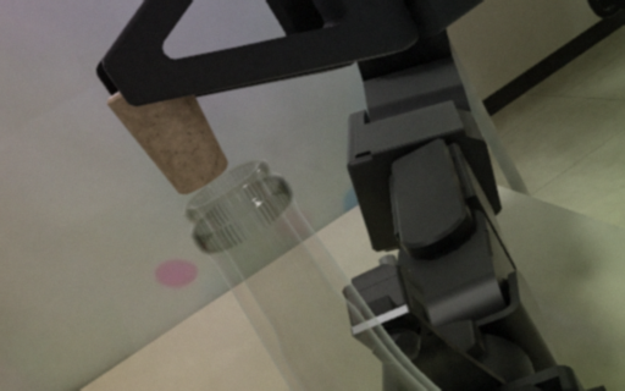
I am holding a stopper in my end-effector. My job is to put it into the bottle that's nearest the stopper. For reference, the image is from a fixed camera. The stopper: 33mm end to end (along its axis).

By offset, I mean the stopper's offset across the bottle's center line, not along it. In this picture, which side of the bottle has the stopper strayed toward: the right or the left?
It has strayed toward the left.
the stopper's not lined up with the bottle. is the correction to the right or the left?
to the right
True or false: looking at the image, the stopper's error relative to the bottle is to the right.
False
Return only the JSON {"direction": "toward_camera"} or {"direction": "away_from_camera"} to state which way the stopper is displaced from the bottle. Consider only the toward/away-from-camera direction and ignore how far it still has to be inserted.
{"direction": "away_from_camera"}
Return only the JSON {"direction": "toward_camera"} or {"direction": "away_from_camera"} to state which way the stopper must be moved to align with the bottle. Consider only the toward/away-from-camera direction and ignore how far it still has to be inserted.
{"direction": "toward_camera"}
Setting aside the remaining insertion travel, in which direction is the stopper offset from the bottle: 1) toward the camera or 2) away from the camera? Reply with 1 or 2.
2
